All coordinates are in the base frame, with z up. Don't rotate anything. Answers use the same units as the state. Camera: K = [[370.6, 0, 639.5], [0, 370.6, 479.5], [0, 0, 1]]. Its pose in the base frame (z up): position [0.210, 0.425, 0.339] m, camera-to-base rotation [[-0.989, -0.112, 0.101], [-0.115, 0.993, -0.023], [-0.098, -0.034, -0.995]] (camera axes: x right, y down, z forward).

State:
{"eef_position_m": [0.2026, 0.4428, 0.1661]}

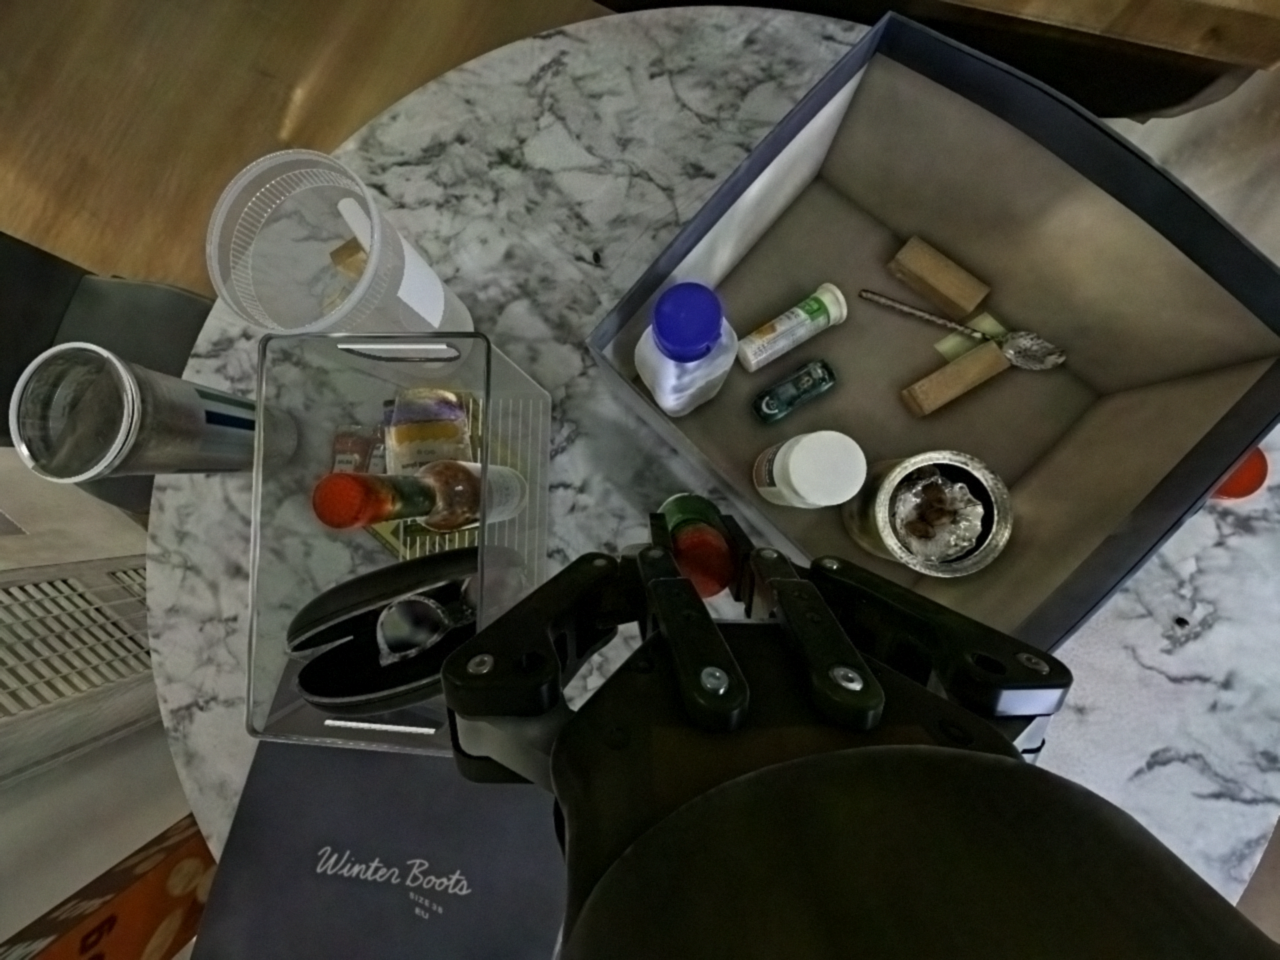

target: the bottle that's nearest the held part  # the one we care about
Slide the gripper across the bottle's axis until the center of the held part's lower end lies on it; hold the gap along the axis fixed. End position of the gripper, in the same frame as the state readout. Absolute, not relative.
[0.2023, 0.4427, 0.1661]
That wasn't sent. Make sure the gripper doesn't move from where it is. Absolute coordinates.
[0.2026, 0.4428, 0.1661]
